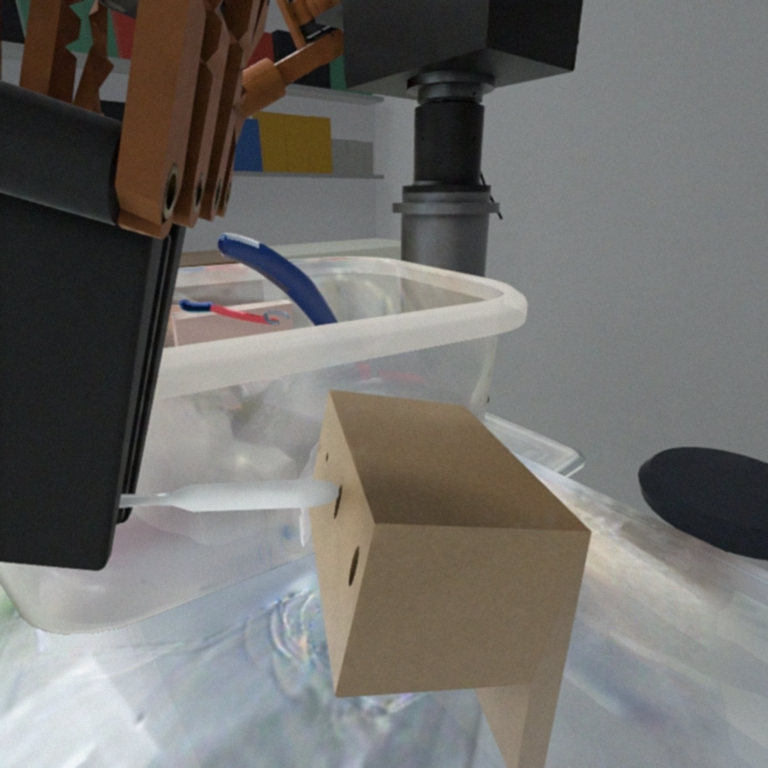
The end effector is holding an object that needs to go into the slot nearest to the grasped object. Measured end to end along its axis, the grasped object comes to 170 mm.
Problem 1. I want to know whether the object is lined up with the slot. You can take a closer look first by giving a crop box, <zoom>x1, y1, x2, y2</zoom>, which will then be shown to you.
<zoom>200, 390, 390, 580</zoom>
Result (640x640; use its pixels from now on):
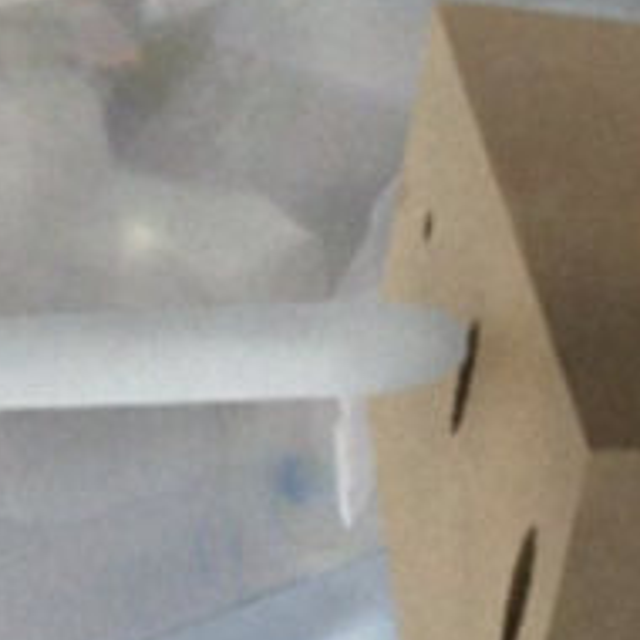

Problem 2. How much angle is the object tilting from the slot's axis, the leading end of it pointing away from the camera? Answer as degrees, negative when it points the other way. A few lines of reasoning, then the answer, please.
If it were straight, the object would be seen about 78° from end-on
It's seen about 83° from end-on
Its tail end leans 83 - 78 = 5° farther from the camera, so its leading end points closer to the camera
Final answer: -5

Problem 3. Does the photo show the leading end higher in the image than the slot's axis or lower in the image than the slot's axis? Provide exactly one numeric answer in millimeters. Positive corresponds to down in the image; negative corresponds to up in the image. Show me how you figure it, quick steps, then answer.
Leading end at (466, 344), slot at (464, 377)
Gap along the axis ≈ 0.5 mm
Pushed straight in, it lands at (473, 344)
Its miss has a component of 33.0 px up in the image
Scale that way ≈ 15.29 px/mm
Offset = 33.0 / 15.29 = 2.2 mm
Final answer: -2.2

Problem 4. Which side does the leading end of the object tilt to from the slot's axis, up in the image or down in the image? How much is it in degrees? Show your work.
Leading end at (466, 344)
20 mm back along its center line: (155, 357)
If it were straight, that would be at (157, 326)
The difference has a component of 30.4 px down in the image
At about 16.2 px/mm, that's 30.4 / 16.2 = 1.9 mm
Its tail end leans asin(1.9 / 20) = 5° that way, so its leading end points up in the image
Final answer: 5 degrees up

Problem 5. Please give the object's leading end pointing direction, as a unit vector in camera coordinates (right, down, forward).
[0.98, 0.01, 0.22]

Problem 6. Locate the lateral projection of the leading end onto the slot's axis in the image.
(458, 376)
